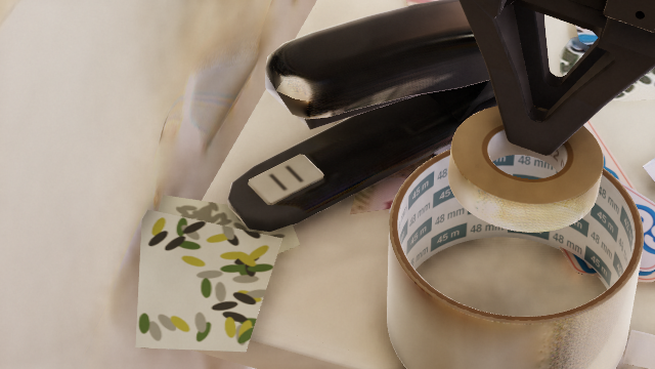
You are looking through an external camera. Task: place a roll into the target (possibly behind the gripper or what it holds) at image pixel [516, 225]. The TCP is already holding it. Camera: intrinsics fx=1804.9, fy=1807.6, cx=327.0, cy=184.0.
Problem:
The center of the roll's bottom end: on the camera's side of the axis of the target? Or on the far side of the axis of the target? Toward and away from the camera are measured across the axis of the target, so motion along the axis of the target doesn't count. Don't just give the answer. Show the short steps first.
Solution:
Bottom at [522, 181], target at [516, 225]
Gap along the axis ≈ 18.6 mm
Pushed straight in, it lands at [518, 222]
Its miss has a component of 3.7 px away from the camera
Scale that way ≈ 2.26 px/mm
Offset = 3.7 / 2.26 = 1.6 mm
Final answer: far side

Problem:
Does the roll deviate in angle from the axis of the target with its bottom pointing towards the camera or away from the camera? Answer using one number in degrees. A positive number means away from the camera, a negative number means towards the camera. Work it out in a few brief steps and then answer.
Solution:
If it were straight, the roll would be seen about 45° from end-on
It's seen about 49° from end-on
Its upper end leans 49 - 45 = 4° away from the camera, so its bottom points towards the camera
Final answer: -4

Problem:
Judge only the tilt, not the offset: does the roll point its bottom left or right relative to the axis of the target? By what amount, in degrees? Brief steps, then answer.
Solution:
Bottom at [522, 181]
10 mm back along its center line: [526, 157]
If it were straight, that would be at [525, 158]
The difference has a component of 1.5 px right
At about 3.25 px/mm, that's 1.5 / 3.25 = 0.5 mm
Its upper end leans asin(0.5 / 10) = 3° that way, so its bottom points left
Final answer: 3° left

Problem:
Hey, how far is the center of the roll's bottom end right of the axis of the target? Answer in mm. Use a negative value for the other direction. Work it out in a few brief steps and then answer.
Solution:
Bottom at [522, 181], target at [516, 225]
Gap along the axis ≈ 18.6 mm
Pushed straight in, it lands at [518, 222]
Its miss has a component of 2.4 px right
Scale that way ≈ 3.14 px/mm
Offset = 2.4 / 3.14 = 0.8 mm
Final answer: 0.8
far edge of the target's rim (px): [524, 144]
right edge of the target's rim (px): [635, 237]
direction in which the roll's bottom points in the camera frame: [-0.05, 0.74, 0.67]
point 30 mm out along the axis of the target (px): [522, 158]
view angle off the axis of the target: 44°
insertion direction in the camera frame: [0.01, 0.70, 0.71]
